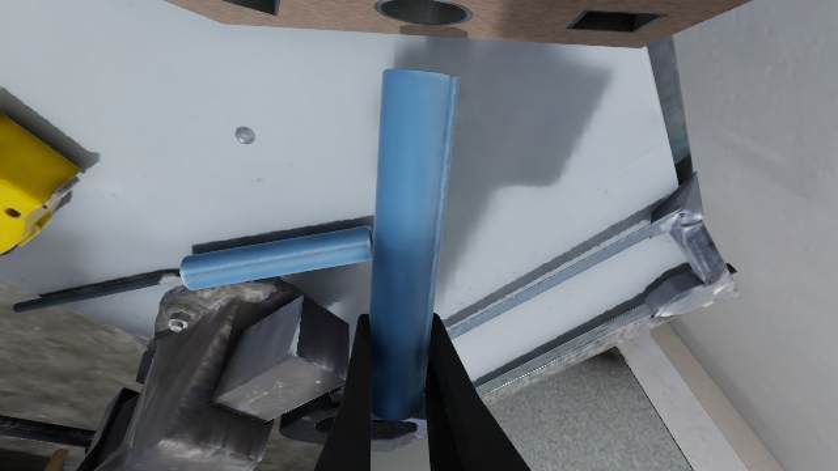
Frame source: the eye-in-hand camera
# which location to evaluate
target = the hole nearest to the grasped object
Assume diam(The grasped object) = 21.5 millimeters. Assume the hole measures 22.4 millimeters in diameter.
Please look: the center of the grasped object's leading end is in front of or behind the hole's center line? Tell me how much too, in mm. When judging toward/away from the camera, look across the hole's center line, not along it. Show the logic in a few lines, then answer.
Leading end at (421, 74), hole at (423, 12)
Gap along the axis ≈ 14.4 mm
Pushed straight in, it lands at (425, 15)
Its miss has a component of 3.1 px away from the viewer
Scale that way ≈ 1.01 px/mm
Offset = 3.1 / 1.01 = 3.1 mm
So: behind, 3.1 mm
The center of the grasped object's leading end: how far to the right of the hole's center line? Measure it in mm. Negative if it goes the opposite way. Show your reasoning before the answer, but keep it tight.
Leading end at (421, 74), hole at (423, 12)
Gap along the axis ≈ 14.4 mm
Pushed straight in, it lands at (425, 15)
Its miss has a component of 2.1 px to the right
Scale that way ≈ 3.82 px/mm
Offset = 2.1 / 3.82 = 0.5 mm
So: 0.5
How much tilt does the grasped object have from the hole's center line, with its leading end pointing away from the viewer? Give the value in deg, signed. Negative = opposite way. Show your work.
If it were straight, the grasped object would be seen about 84° from end-on
It's seen about 84° from end-on
Its back end leans 84 - 84 = 0°
So: 0
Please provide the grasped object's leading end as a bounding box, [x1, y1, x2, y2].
[382, 68, 459, 79]
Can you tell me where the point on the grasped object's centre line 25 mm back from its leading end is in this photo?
(413, 165)
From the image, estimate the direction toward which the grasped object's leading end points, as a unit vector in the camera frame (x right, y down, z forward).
[0.09, -0.95, -0.31]
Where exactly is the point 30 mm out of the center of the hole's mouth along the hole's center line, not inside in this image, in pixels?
(415, 132)
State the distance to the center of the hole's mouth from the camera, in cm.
11.1 cm
